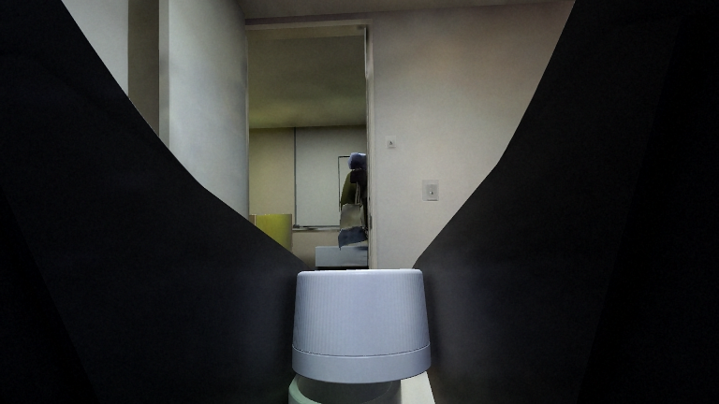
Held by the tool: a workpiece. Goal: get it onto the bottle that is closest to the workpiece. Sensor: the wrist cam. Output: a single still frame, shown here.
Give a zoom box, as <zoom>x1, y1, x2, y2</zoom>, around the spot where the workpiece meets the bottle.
<zoom>270, 164, 510, 404</zoom>
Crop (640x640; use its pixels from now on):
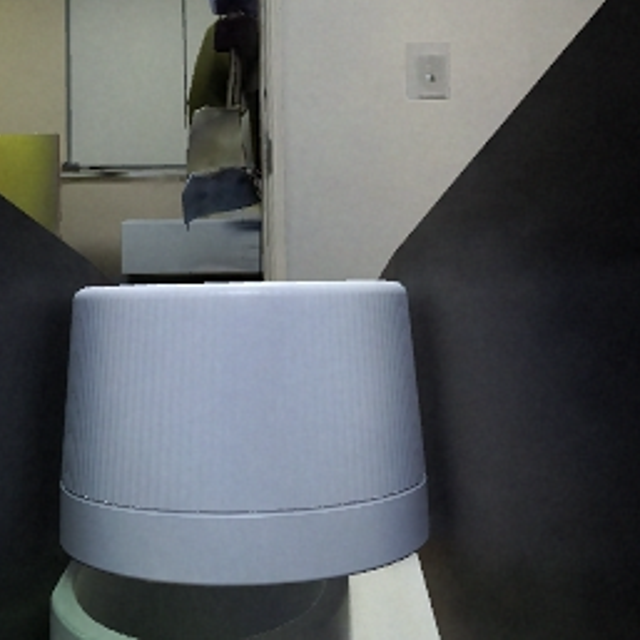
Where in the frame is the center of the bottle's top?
(200, 571)
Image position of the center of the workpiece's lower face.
(244, 530)
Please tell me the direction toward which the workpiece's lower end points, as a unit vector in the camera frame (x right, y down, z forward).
[0.02, 0.98, -0.21]
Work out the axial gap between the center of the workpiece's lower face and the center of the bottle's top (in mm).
3 mm
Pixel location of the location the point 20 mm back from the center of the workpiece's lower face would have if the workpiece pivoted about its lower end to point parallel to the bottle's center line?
(240, 294)
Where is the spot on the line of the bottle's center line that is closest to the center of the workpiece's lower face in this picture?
(199, 531)
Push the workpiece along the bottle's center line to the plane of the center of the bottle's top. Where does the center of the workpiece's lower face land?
(245, 570)
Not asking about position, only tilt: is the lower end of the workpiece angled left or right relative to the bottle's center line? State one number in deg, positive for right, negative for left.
0
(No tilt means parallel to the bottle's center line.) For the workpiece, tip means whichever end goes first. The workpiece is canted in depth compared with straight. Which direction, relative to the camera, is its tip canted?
Toward the camera
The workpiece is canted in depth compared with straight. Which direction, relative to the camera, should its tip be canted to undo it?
Away from the camera
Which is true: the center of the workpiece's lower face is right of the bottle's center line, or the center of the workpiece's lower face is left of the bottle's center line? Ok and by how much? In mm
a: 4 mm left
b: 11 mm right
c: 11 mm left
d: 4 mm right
d
